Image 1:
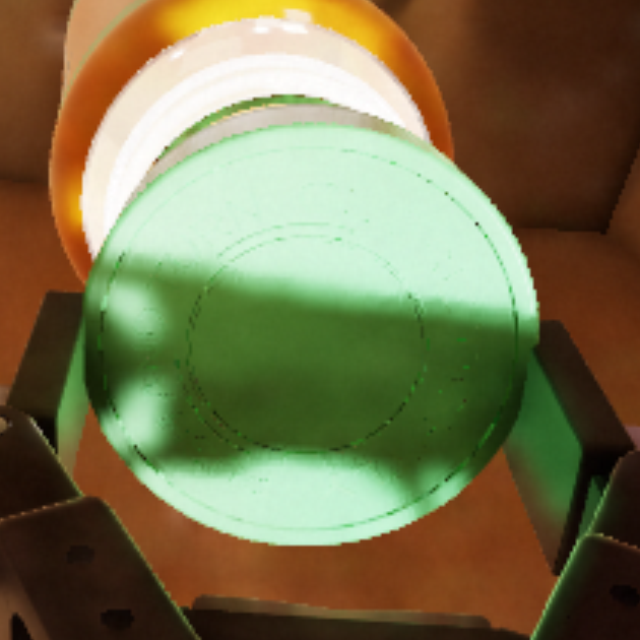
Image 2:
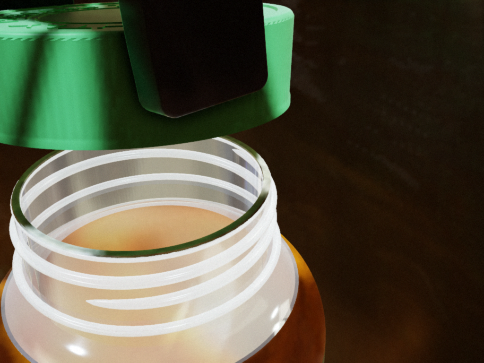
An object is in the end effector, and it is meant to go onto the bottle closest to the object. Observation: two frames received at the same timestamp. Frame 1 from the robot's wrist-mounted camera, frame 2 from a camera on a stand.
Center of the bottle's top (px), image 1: (282, 255)
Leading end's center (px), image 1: (300, 305)
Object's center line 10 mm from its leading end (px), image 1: (303, 328)
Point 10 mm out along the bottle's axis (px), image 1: (290, 278)
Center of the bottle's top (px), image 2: (145, 177)
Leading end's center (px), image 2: (134, 102)
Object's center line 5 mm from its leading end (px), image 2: (132, 80)
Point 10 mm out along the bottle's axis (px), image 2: (140, 138)
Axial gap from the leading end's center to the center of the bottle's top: 19.1 mm
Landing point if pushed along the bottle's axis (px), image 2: (143, 178)
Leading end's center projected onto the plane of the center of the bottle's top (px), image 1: (283, 259)

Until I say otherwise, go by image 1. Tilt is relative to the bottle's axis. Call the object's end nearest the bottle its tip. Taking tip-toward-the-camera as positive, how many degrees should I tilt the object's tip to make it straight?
7 degrees

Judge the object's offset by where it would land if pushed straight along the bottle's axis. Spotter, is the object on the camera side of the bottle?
No

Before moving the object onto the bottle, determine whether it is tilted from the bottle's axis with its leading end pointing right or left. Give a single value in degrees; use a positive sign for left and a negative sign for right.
-4

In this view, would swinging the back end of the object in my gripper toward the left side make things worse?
Yes
